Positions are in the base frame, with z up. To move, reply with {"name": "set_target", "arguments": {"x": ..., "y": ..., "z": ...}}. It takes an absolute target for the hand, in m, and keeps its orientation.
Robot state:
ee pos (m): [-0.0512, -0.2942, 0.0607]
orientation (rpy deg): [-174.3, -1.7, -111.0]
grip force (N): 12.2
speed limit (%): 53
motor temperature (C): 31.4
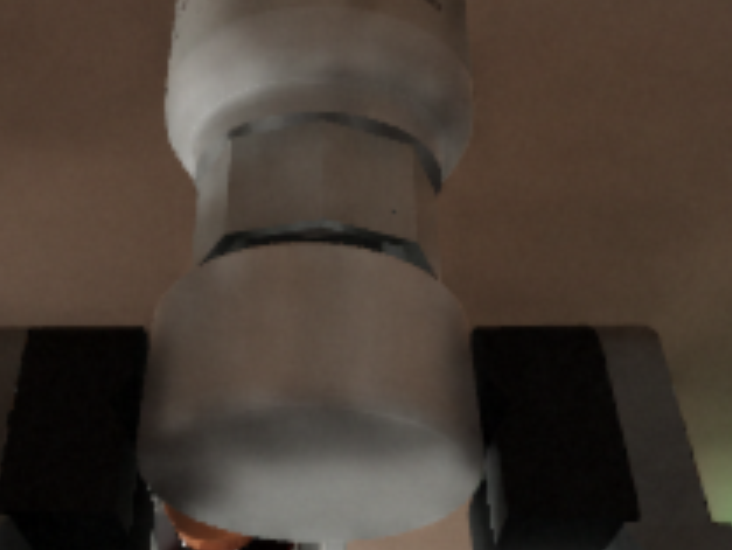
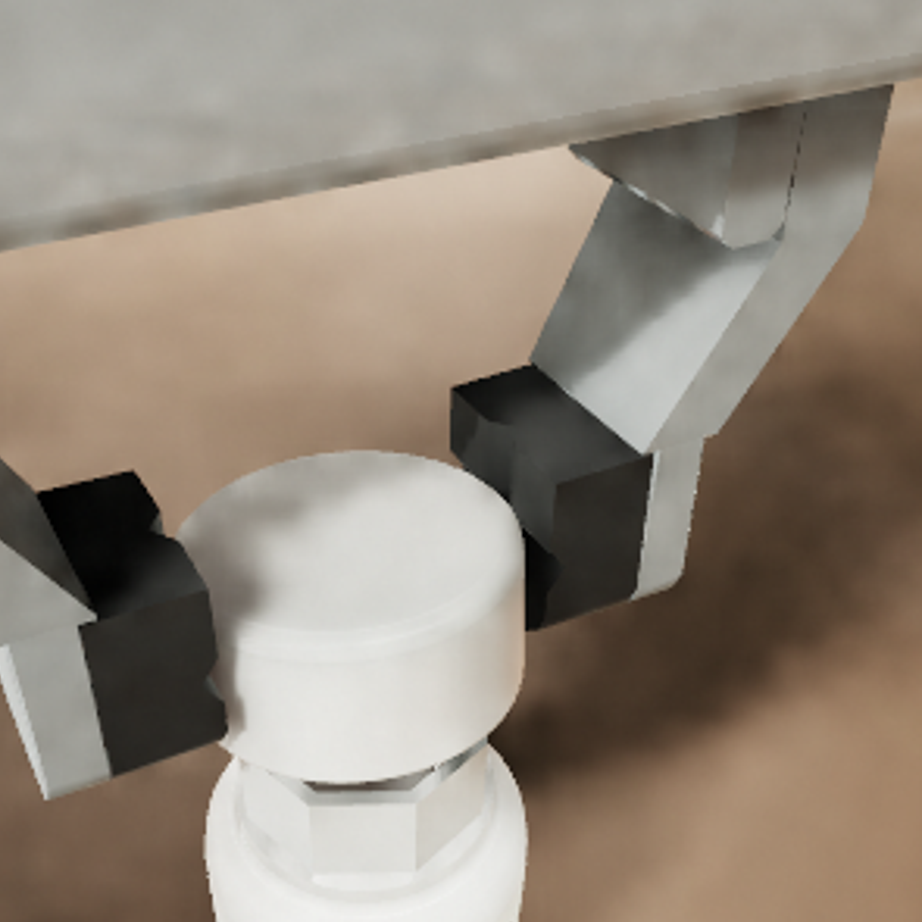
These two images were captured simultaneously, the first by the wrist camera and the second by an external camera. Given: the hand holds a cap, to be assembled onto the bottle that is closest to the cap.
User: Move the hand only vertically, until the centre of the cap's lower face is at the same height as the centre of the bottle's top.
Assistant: {"name": "set_target", "arguments": {"x": -0.0512, "y": -0.2942, "z": 0.0551}}
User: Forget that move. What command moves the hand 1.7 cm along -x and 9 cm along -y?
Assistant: {"name": "set_target", "arguments": {"x": -0.0682, "y": -0.3842, "z": 0.0607}}
